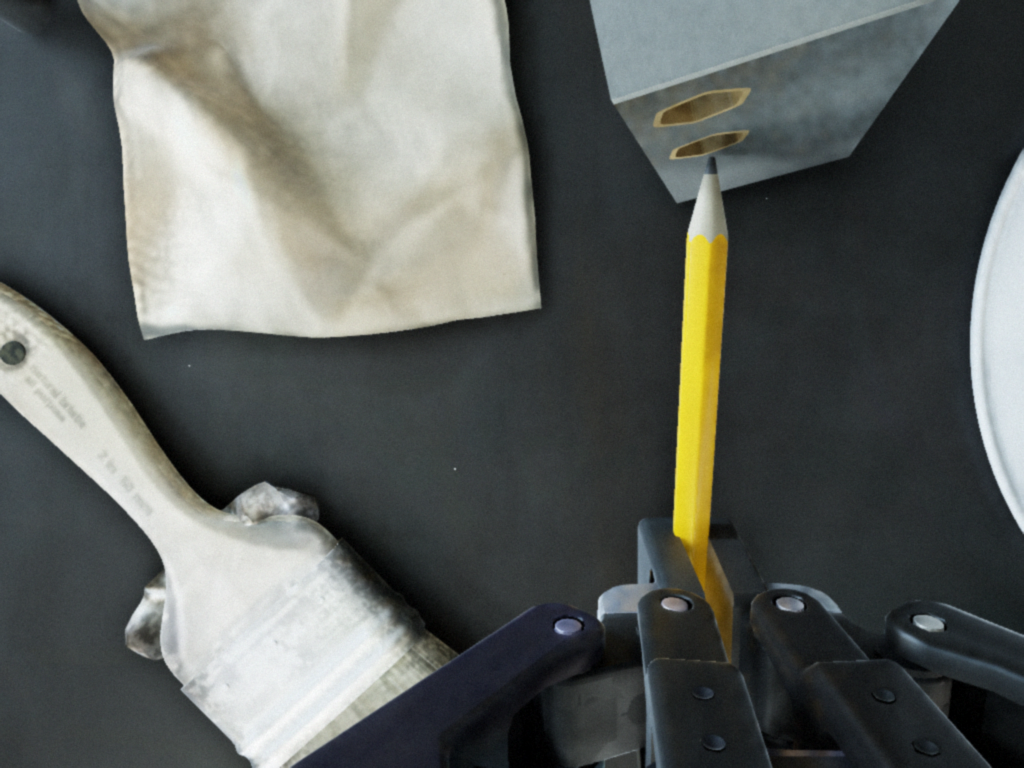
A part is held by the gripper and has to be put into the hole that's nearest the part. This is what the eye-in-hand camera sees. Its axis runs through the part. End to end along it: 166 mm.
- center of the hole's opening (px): (708, 145)
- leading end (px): (711, 156)
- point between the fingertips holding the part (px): (681, 560)
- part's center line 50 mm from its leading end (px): (697, 416)
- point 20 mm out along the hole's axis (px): (731, 254)
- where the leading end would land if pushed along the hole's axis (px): (709, 144)
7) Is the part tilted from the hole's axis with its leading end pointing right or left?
right
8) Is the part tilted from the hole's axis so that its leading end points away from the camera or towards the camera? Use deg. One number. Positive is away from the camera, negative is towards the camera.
-13
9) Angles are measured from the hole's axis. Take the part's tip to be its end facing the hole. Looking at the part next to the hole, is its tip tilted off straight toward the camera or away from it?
Its tip is tilted off toward the camera.
